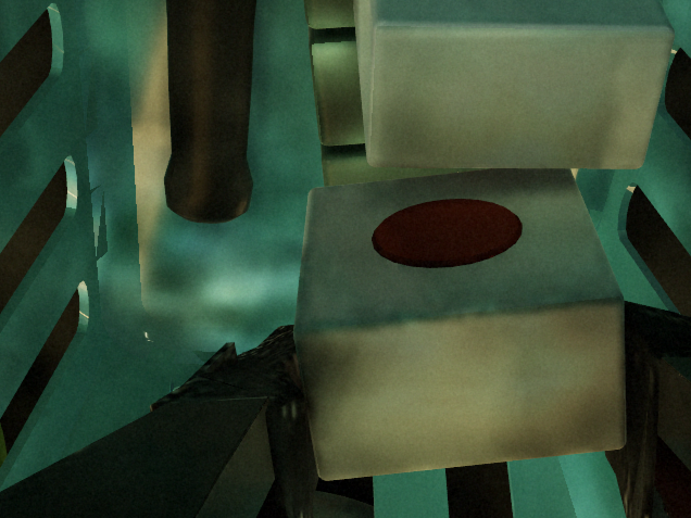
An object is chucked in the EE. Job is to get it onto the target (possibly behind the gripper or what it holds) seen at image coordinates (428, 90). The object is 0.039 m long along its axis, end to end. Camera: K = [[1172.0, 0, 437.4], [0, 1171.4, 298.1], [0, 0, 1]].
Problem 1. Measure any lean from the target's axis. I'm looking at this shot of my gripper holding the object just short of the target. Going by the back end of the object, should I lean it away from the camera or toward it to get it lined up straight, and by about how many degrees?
Away from the camera, 15°
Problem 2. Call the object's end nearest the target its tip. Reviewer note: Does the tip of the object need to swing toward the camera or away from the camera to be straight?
The tip needs to swing 15° toward the camera.
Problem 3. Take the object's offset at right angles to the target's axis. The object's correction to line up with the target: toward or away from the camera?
Toward
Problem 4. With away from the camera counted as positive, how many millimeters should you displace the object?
-3 mm
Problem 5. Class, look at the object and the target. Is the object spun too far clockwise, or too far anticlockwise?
anticlockwise
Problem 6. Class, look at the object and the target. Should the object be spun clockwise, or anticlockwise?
clockwise
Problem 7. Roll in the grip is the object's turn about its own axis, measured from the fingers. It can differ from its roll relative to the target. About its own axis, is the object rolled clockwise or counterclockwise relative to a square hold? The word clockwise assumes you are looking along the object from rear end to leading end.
counterclockwise
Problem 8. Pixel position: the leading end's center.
(444, 239)
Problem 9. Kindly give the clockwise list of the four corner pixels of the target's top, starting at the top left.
(307, 42), (544, 26), (539, 134), (319, 150)
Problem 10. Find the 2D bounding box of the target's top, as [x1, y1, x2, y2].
[307, 26, 544, 150]
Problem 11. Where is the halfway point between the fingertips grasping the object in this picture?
(458, 351)
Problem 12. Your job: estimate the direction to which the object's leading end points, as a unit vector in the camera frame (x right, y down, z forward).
[-0.06, -0.47, 0.88]
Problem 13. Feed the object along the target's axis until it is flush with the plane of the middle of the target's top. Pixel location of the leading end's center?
(424, 108)
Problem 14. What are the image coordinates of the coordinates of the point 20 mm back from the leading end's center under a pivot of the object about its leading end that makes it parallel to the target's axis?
(460, 342)
